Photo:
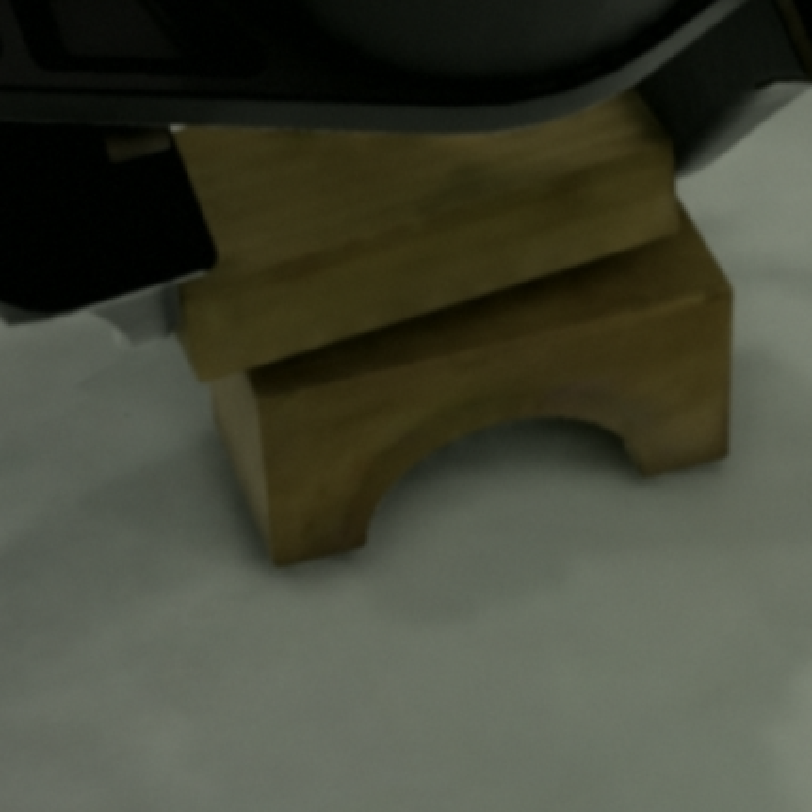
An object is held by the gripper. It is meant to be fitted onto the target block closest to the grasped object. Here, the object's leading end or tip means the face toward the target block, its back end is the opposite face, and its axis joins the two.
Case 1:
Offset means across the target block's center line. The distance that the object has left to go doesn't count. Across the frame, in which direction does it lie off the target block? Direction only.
left
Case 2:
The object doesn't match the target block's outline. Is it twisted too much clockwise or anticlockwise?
anticlockwise
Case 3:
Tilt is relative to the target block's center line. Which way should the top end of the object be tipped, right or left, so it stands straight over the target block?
It should be tipped right.
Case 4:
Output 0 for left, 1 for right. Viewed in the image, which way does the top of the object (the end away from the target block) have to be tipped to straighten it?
1
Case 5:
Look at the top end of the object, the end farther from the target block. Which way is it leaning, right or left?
Left
